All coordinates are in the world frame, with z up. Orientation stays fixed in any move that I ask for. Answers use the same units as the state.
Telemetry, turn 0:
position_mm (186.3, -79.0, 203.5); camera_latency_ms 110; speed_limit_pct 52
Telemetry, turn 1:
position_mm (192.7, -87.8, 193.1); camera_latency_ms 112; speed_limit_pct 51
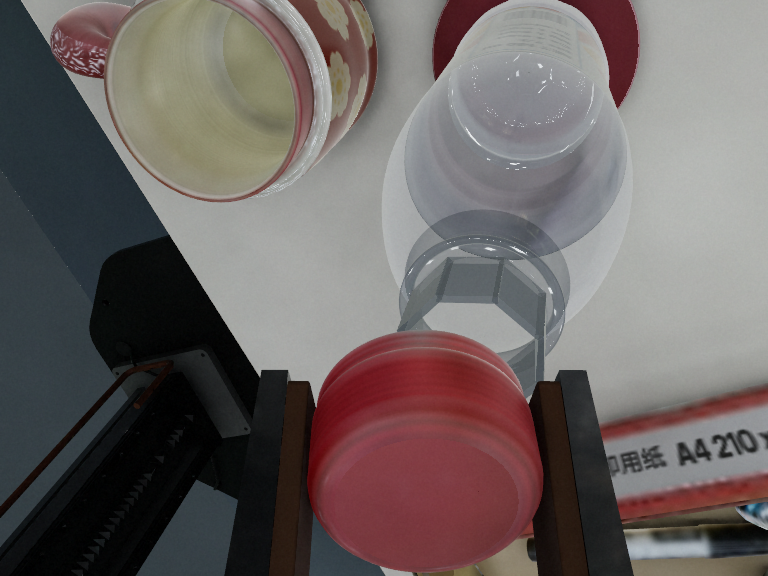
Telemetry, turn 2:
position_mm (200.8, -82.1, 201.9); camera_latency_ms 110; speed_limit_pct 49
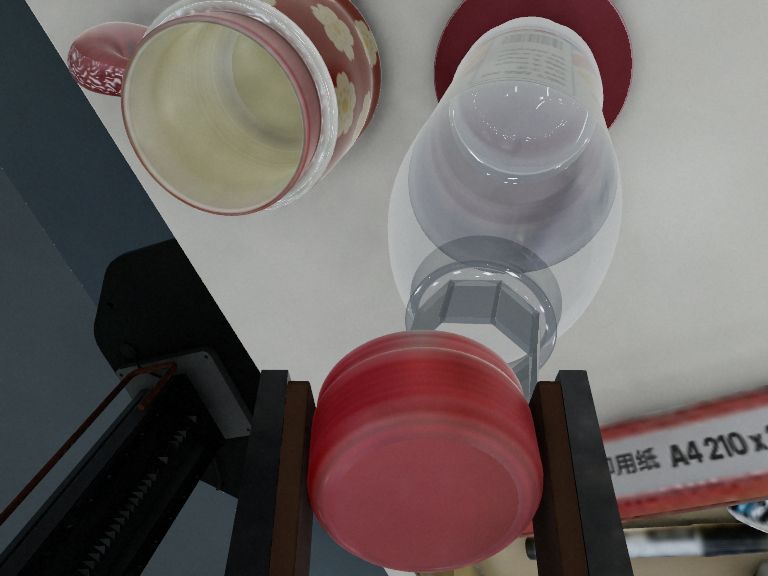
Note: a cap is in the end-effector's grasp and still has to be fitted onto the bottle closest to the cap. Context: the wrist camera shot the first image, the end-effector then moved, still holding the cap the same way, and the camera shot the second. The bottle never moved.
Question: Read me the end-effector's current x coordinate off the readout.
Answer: 200.8
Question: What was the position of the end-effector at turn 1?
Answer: (192.7, -87.8, 193.1)
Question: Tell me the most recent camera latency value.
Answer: 110 ms
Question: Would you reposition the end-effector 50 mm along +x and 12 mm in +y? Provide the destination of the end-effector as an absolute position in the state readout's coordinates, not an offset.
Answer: (250.8, -70.1, 201.9)
